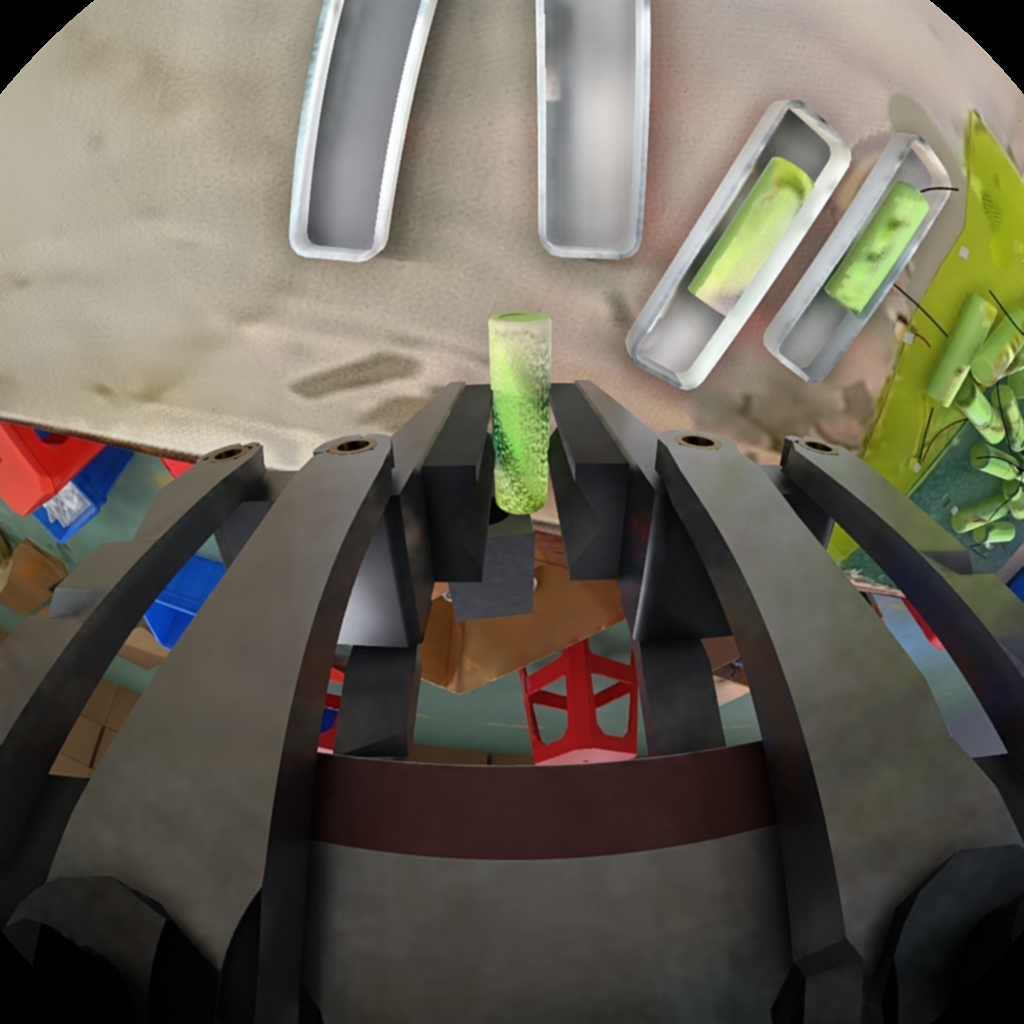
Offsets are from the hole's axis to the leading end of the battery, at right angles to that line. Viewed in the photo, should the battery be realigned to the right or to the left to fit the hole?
Left
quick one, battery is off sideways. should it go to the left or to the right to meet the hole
to the left
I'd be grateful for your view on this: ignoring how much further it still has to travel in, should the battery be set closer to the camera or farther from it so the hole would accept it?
farther
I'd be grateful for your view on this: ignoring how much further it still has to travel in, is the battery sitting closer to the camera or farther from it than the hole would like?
closer
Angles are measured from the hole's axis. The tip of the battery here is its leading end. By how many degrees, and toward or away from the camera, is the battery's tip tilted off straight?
8 degrees, toward the camera.
